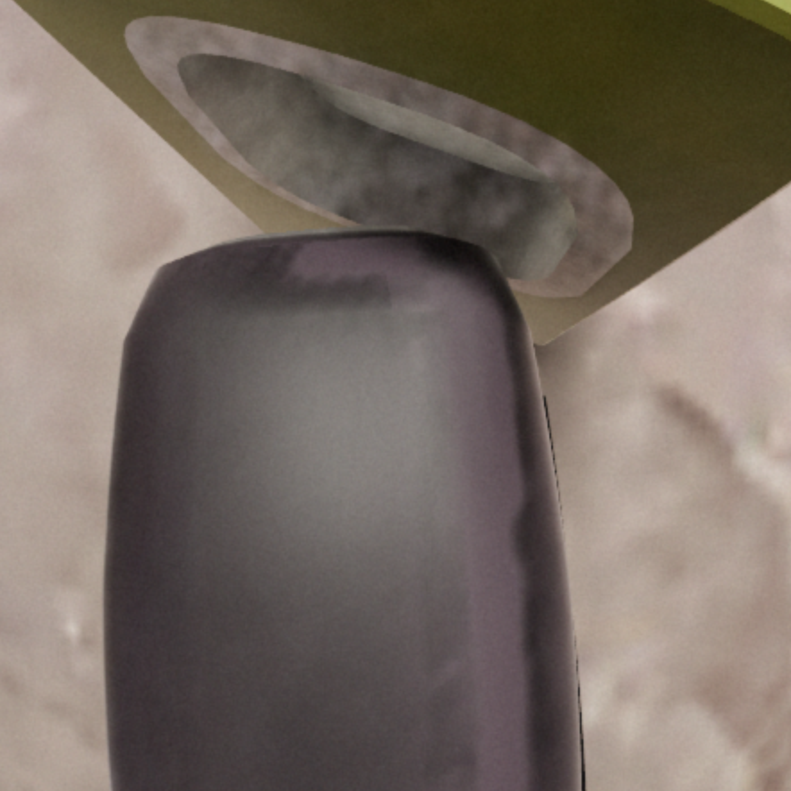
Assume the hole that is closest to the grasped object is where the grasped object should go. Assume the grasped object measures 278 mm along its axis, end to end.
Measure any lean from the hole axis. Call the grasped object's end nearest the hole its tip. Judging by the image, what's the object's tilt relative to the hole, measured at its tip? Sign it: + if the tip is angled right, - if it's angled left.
-24°
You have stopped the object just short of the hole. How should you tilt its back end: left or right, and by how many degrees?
Left, 24°
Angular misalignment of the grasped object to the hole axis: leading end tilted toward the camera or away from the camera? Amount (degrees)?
Away, 12 degrees
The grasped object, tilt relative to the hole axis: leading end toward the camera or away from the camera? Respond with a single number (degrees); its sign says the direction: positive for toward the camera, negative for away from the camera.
-12
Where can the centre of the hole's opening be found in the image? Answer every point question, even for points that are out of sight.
(381, 186)
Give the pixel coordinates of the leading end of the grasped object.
(338, 280)
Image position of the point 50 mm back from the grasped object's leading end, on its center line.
(353, 707)
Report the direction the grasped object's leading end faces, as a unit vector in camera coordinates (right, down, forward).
[-0.04, -0.98, 0.22]
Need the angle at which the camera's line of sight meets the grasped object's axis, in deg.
73 degrees
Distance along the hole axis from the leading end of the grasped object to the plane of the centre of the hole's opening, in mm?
12.5 mm
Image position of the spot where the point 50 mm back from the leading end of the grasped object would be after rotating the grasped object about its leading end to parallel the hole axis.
(184, 646)
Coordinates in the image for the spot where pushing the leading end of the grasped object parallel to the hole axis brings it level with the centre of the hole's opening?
(380, 186)
